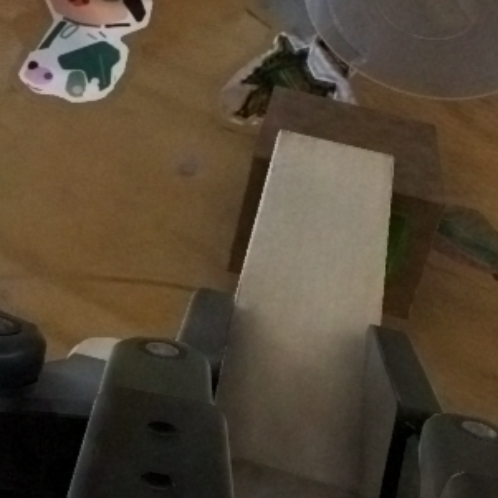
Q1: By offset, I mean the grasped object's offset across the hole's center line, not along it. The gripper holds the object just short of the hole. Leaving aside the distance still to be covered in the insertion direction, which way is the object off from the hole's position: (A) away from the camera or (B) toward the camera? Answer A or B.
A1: B
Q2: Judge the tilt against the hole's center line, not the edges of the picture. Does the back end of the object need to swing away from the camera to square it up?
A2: No
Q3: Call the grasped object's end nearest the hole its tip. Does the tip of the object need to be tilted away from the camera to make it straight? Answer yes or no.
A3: yes
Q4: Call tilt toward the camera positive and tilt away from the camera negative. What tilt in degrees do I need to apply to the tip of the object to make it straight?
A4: -13°
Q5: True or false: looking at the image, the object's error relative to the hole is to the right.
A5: False
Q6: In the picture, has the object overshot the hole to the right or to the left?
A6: It has overshot to the left.
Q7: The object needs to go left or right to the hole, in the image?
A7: Right
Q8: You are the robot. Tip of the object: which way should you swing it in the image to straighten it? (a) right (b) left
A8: b
